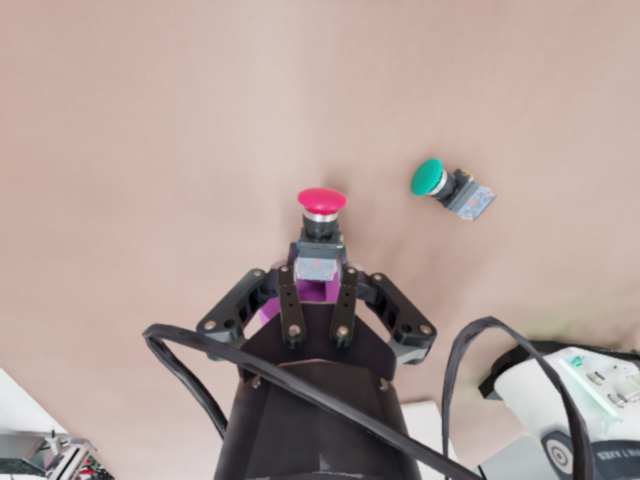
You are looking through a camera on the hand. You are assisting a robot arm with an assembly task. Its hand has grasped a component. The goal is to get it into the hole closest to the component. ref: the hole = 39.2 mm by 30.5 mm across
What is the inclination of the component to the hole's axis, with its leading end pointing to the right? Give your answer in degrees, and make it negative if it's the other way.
1
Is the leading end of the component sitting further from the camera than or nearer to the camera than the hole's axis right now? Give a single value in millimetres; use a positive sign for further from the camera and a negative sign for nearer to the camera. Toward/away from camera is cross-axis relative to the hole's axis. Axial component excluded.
-10
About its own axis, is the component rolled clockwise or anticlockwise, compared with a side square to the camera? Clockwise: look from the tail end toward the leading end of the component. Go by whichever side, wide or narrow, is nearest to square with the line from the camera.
anticlockwise
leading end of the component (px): (314, 272)
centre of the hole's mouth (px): (307, 290)
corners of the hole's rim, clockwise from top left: (291, 279), (325, 282), (326, 302), (288, 300)
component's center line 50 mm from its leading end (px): (319, 226)
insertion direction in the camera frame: [-0.10, 0.85, 0.51]
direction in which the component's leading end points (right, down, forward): [-0.09, 0.86, 0.51]
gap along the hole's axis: 34 mm
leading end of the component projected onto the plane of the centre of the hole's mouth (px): (311, 297)
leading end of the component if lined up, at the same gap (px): (310, 265)
